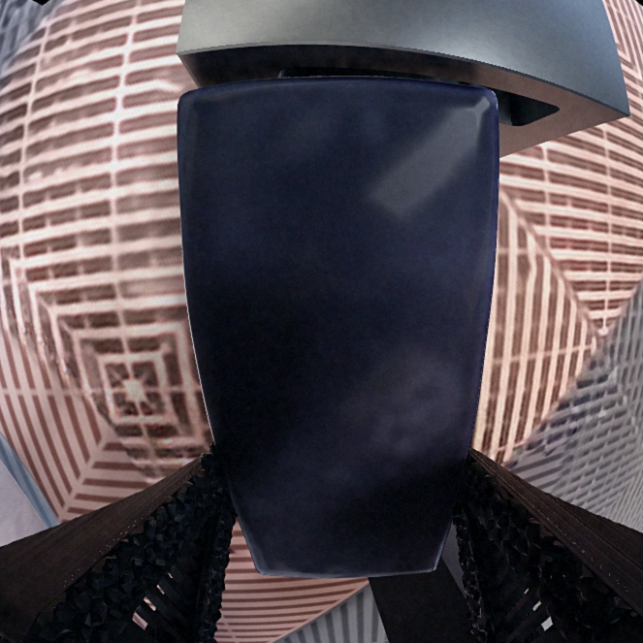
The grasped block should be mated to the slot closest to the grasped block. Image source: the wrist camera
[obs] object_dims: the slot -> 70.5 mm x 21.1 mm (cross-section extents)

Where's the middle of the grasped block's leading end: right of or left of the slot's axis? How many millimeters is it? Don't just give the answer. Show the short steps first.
Leading end at (335, 82), slot at (426, 95)
Gap along the axis ≈ 2.8 mm
Pushed straight in, it lands at (335, 71)
Its miss has a component of 89.9 px left
Scale that way ≈ 4.45 px/mm
Offset = 89.9 / 4.45 = 20.2 mm
So: left, 20.2 mm

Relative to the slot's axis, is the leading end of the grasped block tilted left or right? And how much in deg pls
right, 1 degree

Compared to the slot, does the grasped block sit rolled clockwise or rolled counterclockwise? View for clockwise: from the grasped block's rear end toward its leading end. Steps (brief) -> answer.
Across its leading end, its midline runs from (191, 97) to (482, 92)
Matched to the slot, that would run from (185, 92) to (474, 97)
So it's rolled about 8° counterclockwise
So: counterclockwise

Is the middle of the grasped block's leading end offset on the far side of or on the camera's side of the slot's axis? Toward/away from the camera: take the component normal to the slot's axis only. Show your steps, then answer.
Leading end at (335, 82), slot at (426, 95)
Gap along the axis ≈ 2.8 mm
Pushed straight in, it lands at (335, 71)
Its miss has a component of 25.9 px towards the camera
Scale that way ≈ 1.83 px/mm
Offset = 25.9 / 1.83 = 14.2 mm
So: camera's side

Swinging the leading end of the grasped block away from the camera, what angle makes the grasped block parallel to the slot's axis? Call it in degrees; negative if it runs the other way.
6

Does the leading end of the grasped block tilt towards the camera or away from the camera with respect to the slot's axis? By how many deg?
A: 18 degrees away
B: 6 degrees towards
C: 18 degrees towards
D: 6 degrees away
B

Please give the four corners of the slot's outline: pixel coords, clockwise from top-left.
(276, 67), (565, 108), (520, 127), (280, 105)

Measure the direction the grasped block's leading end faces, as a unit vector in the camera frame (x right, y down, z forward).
[-0.01, -0.95, -0.32]

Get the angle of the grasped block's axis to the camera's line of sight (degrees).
69 degrees

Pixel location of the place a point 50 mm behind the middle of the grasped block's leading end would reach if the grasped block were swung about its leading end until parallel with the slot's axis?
(339, 318)

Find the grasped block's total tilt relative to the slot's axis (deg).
6 degrees
